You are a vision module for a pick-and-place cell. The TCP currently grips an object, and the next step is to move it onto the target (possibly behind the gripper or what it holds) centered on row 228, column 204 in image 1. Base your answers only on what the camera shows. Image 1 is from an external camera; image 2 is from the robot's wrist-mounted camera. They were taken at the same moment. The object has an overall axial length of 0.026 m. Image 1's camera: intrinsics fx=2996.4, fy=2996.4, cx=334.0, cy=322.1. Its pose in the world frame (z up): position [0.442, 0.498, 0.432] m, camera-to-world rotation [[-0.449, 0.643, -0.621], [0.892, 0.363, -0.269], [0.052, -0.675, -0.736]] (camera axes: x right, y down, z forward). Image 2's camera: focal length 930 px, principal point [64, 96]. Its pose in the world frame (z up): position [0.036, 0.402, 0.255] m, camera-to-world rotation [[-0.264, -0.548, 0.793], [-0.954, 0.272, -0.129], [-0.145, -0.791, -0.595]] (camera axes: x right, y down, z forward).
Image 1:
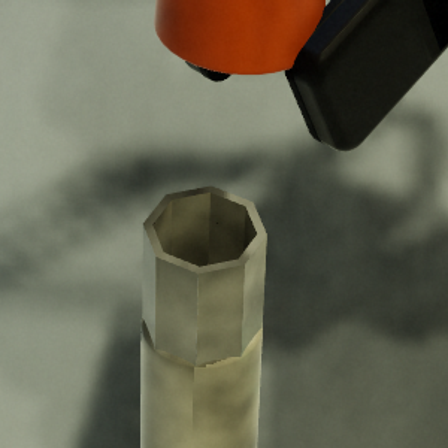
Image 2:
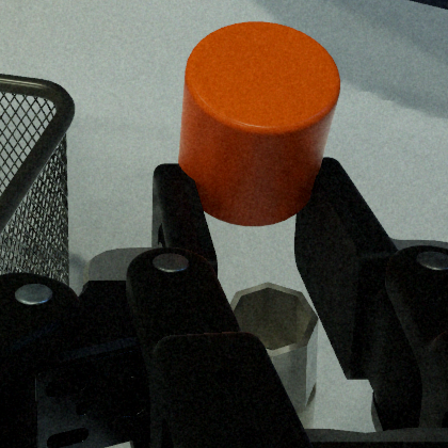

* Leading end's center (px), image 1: [237, 34]
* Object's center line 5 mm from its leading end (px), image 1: [240, 4]
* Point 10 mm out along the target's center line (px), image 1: [205, 183]
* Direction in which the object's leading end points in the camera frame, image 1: [-0.11, 0.81, 0.58]
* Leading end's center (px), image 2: [246, 172]
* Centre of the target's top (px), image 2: [270, 317]
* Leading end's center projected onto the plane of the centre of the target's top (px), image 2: [251, 324]
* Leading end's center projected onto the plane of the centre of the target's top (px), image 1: [229, 237]

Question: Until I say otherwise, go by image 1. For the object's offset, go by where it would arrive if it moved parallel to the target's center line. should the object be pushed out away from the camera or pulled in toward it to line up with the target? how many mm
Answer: pushed out away from the camera, 1.8 mm

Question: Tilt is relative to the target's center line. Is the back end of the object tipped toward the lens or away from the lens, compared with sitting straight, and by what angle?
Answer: Away from the lens, 12°

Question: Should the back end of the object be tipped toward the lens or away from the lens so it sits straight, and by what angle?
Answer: Toward the lens, 12°

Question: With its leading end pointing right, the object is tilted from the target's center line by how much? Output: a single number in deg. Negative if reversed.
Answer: -3

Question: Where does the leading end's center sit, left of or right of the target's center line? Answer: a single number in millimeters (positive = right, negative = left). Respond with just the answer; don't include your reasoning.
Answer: 3.9

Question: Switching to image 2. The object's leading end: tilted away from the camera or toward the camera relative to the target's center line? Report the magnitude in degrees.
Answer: Away, 10 deg

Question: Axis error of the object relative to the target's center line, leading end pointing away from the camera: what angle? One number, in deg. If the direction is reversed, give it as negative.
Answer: 10
